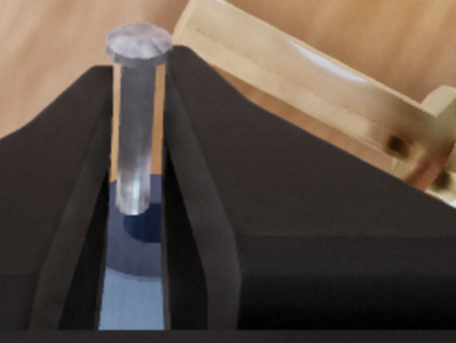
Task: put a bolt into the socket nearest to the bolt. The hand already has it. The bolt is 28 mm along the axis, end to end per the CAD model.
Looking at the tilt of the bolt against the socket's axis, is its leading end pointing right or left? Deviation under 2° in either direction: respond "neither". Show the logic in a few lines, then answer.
Leading end at x=132, y=203
20 mm back along its center line: x=137, y=82
If it were straight, that would be at x=136, y=79
The difference has a component of 1.4 px right
At about 7.79 px/mm, that's 1.4 / 7.79 = 0.2 mm
Its back end leans asin(0.2 / 20) = 1° that way, so its leading end points left
Answer: neither
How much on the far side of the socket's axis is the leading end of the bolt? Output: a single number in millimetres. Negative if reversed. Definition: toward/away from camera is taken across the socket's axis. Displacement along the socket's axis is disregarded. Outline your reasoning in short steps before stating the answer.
Leading end at x=132, y=203, socket at x=153, y=222
Gap along the axis ≈ 7.0 mm
Pushed straight in, it lands at x=130, y=244
Its miss has a component of 22.2 px to the near side
Scale that way ≈ 4.71 px/mm
Offset = 22.2 / 4.71 = 4.7 mm
Answer: -4.7
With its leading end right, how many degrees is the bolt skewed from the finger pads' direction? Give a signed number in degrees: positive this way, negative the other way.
0
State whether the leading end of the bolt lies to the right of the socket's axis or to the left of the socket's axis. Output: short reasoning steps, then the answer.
Leading end at x=132, y=203, socket at x=153, y=222
Gap along the axis ≈ 7.0 mm
Pushed straight in, it lands at x=130, y=244
Its miss has a component of 22.3 px left
Scale that way ≈ 7.13 px/mm
Offset = 22.3 / 7.13 = 3.1 mm
Answer: Left
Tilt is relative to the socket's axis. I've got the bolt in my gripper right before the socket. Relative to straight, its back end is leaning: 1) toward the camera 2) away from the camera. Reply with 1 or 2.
1
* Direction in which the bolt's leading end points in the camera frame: [-0.09, 0.89, 0.45]
